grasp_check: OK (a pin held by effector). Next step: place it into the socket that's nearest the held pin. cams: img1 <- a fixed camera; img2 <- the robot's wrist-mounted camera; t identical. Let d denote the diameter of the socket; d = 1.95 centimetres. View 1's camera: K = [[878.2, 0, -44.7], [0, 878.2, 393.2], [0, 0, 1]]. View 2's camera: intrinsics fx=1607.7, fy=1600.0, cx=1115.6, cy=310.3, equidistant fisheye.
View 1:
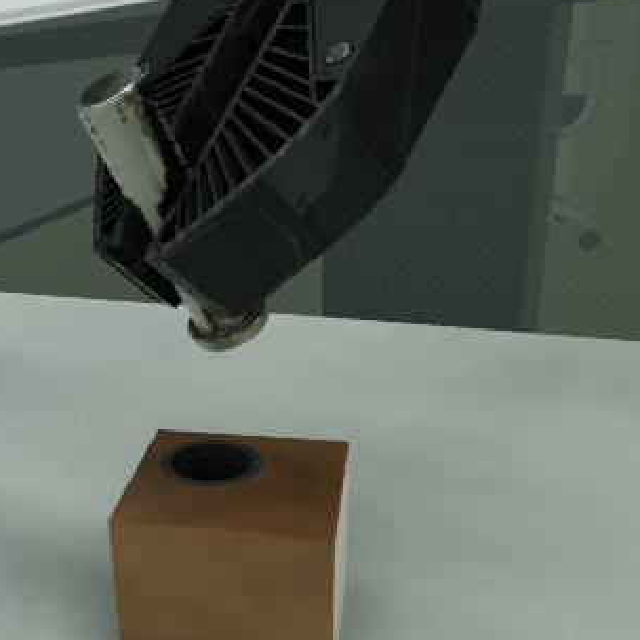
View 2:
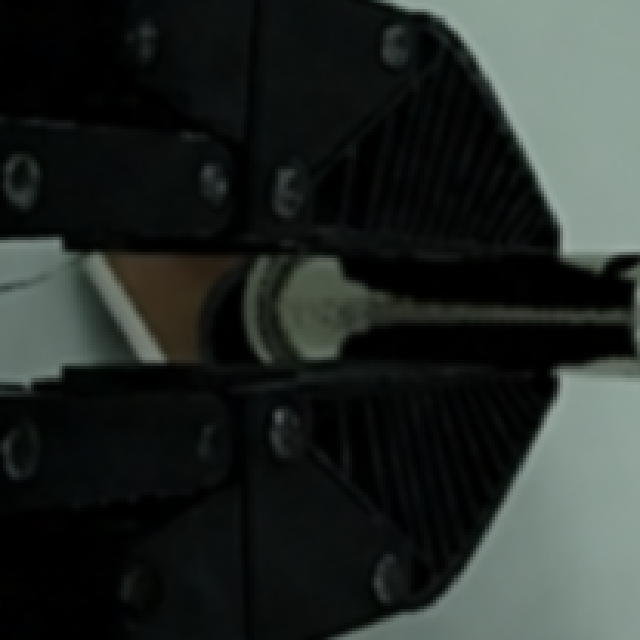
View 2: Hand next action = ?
Swing the pin's back end 28° to the left, pivoting on its leading end. Shift the pin 4 mm to the right and 4 mm toward the bottom of the picture. Then push it straight in.
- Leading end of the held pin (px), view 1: [231, 324]
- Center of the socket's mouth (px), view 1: [210, 461]
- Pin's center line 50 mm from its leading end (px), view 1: [137, 145]
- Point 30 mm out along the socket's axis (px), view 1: [206, 346]
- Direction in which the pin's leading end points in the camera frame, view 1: [0.53, 0.67, 0.52]
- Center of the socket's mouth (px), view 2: [273, 335]
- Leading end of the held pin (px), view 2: [293, 307]
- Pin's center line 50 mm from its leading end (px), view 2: [578, 315]
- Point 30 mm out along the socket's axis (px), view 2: [314, 337]
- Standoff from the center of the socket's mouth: 35 mm
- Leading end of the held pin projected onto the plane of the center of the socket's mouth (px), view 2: [247, 308]
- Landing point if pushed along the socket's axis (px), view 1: [235, 461]
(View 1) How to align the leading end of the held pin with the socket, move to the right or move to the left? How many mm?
Left, 6 mm
